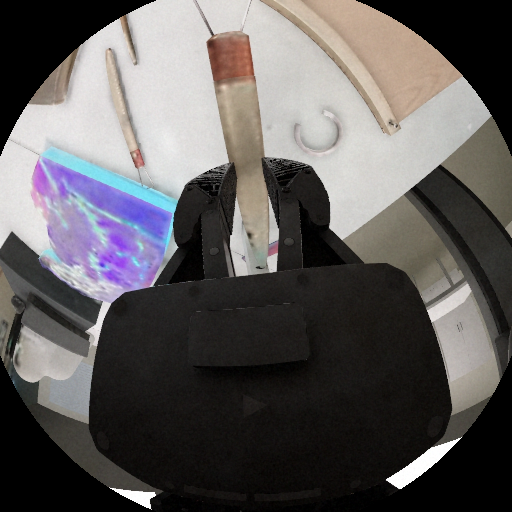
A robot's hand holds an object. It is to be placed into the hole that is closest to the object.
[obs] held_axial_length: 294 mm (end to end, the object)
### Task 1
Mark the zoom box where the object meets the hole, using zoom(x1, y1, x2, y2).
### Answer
zoom(220, 200, 320, 300)
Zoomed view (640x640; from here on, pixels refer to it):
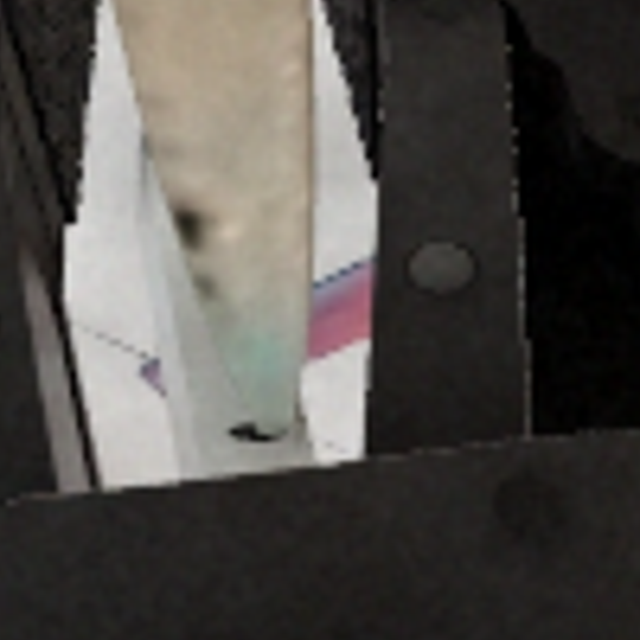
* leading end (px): (275, 432)
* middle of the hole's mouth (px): (257, 432)
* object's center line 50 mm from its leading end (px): (250, 257)
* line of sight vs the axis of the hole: 37°
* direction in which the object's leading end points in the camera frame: [0.11, 0.64, 0.76]
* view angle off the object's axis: 37°
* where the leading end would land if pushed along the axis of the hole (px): (274, 439)
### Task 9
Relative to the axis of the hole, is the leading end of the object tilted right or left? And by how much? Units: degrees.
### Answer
right, 10°
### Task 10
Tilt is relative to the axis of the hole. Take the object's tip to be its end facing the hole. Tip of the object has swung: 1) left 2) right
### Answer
2
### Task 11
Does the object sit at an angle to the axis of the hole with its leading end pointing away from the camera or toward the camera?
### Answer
away
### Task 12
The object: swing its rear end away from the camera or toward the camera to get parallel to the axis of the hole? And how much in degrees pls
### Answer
away, 2°
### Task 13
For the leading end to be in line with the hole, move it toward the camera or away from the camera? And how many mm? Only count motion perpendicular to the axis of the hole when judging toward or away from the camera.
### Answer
away, 1.0 mm
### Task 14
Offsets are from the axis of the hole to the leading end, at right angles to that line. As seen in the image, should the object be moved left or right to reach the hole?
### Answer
Left
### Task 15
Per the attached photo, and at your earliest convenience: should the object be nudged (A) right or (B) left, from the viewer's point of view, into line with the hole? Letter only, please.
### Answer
B
